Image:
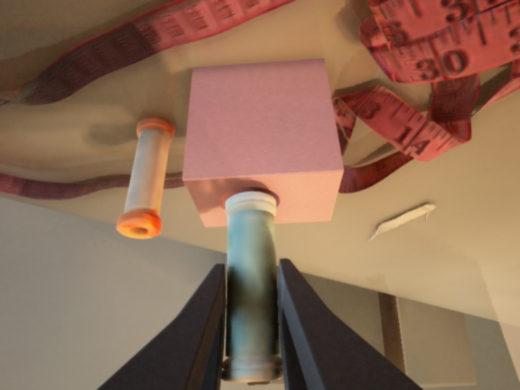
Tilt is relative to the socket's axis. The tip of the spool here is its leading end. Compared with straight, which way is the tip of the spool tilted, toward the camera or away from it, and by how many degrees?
Toward the camera, 5°
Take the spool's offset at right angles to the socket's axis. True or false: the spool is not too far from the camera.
True
